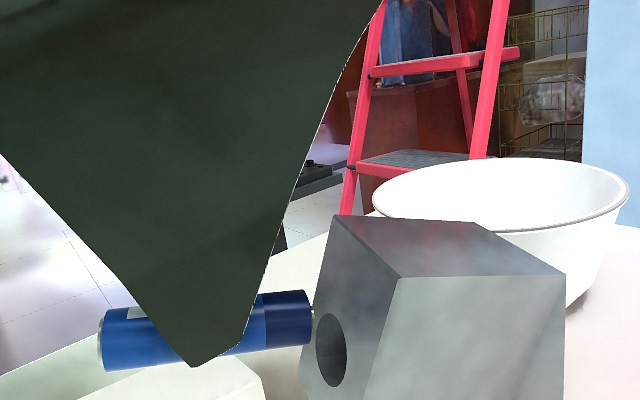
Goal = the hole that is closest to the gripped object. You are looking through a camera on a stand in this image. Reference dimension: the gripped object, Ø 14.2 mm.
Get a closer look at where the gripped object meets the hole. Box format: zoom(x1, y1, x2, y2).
zoom(120, 120, 400, 400)
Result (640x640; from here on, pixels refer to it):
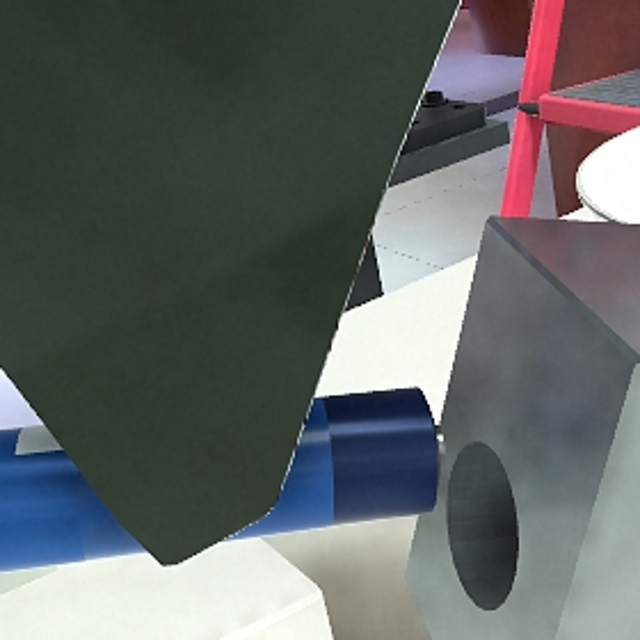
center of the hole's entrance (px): [480, 523]
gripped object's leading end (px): [439, 447]
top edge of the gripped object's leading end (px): [433, 394]
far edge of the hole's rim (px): [446, 523]
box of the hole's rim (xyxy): [446, 440, 518, 611]
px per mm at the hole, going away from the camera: 4.0
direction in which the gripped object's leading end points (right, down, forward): [0.96, -0.04, 0.26]
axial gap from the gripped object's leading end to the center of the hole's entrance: 3 mm
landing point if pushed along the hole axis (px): [460, 445]
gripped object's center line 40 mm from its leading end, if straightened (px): [67, 469]
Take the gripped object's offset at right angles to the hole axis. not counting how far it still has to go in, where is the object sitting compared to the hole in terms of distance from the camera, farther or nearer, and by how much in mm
farther, 4 mm
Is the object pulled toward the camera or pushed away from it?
pushed
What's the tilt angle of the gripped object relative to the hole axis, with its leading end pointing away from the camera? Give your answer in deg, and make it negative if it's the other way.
-11
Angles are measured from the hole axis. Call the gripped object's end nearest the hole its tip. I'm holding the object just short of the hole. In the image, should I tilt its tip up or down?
Down
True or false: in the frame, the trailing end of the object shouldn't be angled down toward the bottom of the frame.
True
